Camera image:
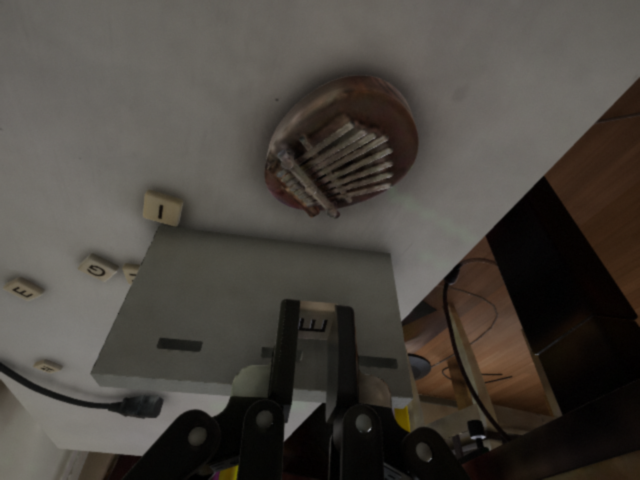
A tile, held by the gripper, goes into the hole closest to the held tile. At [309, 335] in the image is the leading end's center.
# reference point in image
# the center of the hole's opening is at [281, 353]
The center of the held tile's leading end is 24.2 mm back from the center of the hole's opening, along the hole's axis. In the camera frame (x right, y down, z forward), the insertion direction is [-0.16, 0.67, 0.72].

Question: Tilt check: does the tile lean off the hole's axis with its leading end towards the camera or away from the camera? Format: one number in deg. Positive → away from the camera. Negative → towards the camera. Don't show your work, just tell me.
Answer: -8
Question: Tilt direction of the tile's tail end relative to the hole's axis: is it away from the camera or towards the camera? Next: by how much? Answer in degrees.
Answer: 8 deg away
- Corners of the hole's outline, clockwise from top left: [261, 346], [302, 350], [302, 361], [260, 357]
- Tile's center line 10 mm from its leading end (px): [312, 320]
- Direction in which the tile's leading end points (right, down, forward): [-0.15, 0.77, 0.62]
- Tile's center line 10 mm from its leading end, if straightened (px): [312, 323]
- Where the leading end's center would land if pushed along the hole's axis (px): [302, 359]
